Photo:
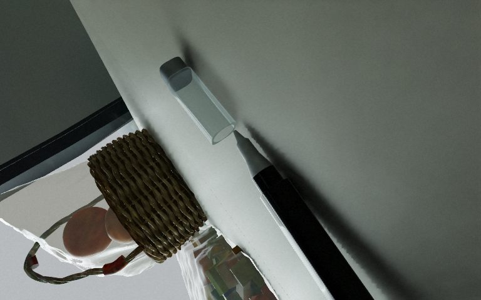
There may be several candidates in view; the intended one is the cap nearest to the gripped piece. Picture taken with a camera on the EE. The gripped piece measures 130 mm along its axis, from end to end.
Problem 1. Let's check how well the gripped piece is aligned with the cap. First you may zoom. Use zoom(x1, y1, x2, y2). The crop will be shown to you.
zoom(200, 90, 310, 200)
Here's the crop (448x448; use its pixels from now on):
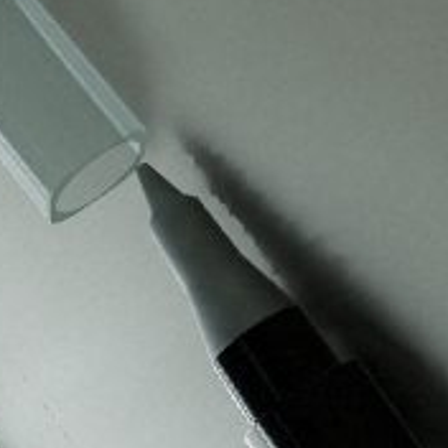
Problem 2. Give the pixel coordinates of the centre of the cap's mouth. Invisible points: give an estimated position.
(98, 177)
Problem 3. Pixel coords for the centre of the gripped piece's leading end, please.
(138, 163)
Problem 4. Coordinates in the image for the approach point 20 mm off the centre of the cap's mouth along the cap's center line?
(246, 360)
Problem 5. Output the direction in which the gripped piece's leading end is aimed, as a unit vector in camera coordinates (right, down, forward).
[-0.54, -0.80, 0.27]
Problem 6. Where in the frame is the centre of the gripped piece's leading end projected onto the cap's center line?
(111, 193)
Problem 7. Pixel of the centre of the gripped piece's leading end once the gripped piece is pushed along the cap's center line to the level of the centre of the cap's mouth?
(125, 147)
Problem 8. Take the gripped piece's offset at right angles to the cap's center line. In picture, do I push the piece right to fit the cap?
No
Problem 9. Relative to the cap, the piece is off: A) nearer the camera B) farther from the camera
A
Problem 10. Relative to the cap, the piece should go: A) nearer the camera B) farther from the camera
B
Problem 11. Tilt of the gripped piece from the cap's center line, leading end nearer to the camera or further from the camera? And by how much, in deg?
further, 2°
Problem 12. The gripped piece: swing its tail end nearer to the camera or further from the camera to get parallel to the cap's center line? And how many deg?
further, 2°
